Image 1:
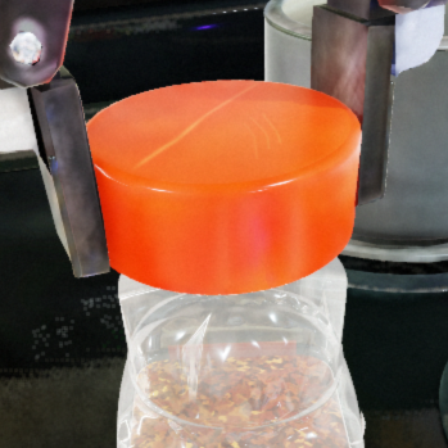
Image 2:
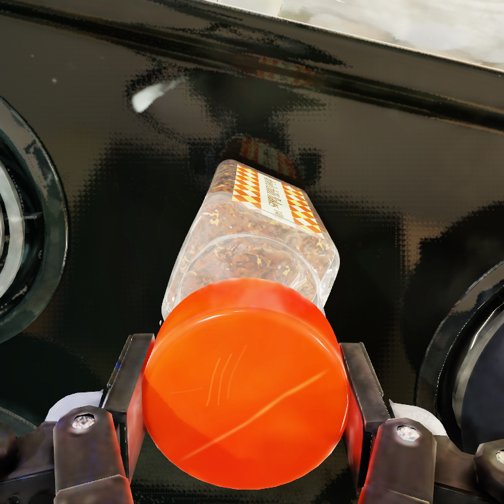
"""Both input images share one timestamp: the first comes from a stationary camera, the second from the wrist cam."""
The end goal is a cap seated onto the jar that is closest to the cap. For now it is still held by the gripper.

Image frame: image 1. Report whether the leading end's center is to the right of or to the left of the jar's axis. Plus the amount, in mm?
Left, 1.7 mm
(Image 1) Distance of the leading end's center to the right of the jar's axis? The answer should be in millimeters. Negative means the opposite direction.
-1.7
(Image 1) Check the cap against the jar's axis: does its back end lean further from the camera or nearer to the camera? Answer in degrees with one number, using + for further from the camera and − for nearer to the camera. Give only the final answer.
-0.5
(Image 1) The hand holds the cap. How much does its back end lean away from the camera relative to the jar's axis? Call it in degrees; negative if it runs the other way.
-0.5
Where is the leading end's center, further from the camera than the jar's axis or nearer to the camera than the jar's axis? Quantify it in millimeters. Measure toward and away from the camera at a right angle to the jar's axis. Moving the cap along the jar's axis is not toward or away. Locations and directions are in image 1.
Further, 4.8 mm
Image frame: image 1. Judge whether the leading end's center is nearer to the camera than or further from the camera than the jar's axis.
Further
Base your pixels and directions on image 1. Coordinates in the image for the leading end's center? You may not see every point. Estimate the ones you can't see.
[220, 222]
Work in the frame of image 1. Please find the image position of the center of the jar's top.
[230, 276]
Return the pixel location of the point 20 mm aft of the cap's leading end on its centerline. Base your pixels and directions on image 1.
[217, 133]
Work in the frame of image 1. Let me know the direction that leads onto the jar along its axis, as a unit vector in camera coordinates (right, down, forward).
[0.08, 0.78, 0.62]
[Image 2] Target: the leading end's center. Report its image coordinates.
[246, 363]
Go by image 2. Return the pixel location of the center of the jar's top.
[248, 331]
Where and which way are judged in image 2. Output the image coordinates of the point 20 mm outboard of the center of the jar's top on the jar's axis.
[246, 364]
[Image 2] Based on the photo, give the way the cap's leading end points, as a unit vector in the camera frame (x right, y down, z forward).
[0.01, -0.31, 0.95]
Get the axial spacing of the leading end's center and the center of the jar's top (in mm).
11.1 mm
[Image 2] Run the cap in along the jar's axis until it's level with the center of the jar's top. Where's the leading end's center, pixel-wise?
[246, 345]
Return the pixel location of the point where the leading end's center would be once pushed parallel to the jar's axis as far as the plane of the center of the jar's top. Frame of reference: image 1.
[222, 265]
